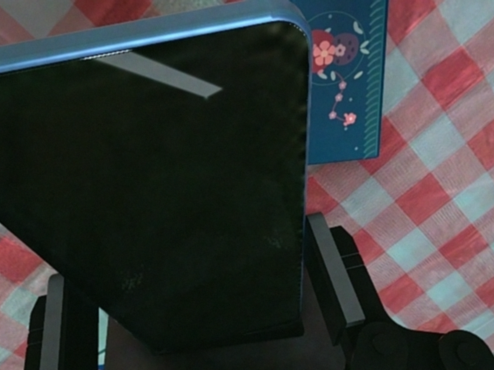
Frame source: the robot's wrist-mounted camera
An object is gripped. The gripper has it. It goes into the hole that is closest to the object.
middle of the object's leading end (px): (227, 331)
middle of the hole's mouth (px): (226, 334)
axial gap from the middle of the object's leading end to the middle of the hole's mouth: 4.3 mm
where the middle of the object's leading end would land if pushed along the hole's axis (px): (228, 334)
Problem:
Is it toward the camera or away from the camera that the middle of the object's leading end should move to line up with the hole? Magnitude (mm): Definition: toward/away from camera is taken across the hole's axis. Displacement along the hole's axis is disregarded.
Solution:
toward, 0.3 mm
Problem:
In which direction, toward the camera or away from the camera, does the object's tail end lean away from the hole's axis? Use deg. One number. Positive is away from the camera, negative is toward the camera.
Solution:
-1
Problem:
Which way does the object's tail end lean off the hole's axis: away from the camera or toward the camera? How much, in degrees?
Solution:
toward, 1 deg
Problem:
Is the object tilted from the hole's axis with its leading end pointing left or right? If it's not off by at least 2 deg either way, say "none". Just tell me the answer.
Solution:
right
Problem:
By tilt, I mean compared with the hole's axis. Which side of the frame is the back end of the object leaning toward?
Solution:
Left
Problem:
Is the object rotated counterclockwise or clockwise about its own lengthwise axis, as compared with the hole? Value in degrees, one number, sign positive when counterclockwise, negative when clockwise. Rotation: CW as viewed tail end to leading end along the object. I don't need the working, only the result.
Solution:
5
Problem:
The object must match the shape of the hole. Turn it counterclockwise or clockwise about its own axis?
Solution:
clockwise
